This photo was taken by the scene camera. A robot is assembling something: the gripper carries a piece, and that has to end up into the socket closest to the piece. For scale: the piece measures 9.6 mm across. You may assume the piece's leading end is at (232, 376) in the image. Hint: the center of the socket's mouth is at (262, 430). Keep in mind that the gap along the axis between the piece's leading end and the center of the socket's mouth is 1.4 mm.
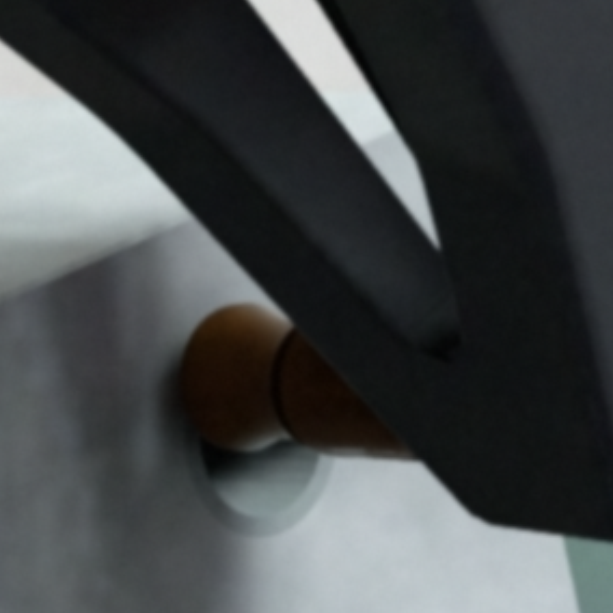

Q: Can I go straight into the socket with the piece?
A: No. Tilt the piece's rear end 5° farther from the camera, pivoting on its leading end. Shift the piece 3.5 mm down in the image and 4.2 mm farther from the camera. Then push it straight in.
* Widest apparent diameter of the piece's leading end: 148 px
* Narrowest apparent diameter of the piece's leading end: 114 px
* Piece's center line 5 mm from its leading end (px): (282, 379)
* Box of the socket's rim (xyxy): [200, 345, 322, 516]
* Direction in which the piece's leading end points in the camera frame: [-0.68, -0.01, 0.73]
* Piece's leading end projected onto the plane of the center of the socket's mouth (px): (217, 375)
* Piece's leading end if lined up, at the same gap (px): (277, 431)
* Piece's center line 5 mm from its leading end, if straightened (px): (286, 378)
